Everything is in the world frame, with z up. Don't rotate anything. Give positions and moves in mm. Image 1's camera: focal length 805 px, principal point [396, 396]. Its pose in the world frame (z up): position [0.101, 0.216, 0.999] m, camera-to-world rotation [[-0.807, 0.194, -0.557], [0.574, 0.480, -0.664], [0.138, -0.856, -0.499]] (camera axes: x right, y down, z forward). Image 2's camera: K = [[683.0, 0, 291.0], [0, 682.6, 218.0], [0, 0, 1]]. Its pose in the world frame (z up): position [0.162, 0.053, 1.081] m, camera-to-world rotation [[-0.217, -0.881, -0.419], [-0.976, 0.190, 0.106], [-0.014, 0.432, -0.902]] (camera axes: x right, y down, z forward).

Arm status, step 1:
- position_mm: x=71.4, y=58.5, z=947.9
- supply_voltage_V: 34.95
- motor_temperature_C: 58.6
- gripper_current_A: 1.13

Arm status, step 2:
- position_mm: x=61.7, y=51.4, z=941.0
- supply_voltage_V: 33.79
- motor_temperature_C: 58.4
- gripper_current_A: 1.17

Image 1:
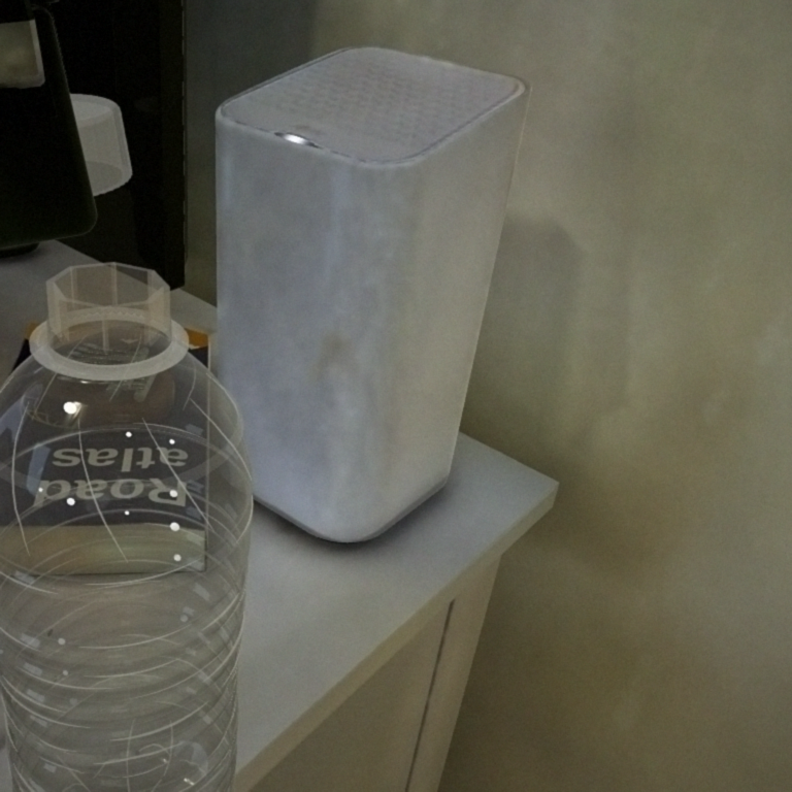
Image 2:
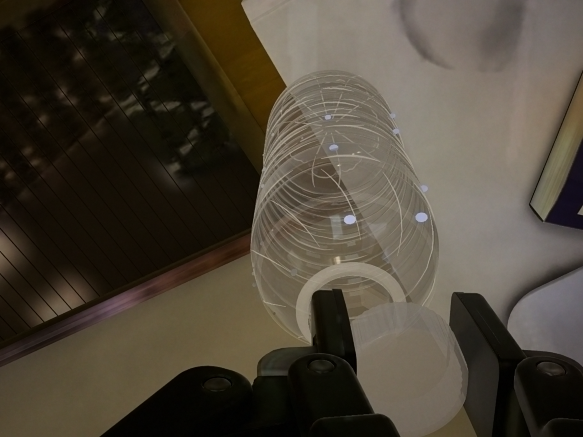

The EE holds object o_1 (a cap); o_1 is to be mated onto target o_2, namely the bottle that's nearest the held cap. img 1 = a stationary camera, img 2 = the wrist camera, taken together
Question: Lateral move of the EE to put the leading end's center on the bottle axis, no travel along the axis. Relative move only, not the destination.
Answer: x=-6.3, y=10.2, z=0.0

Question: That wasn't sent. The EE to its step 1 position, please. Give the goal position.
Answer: x=71.4, y=58.5, z=947.9
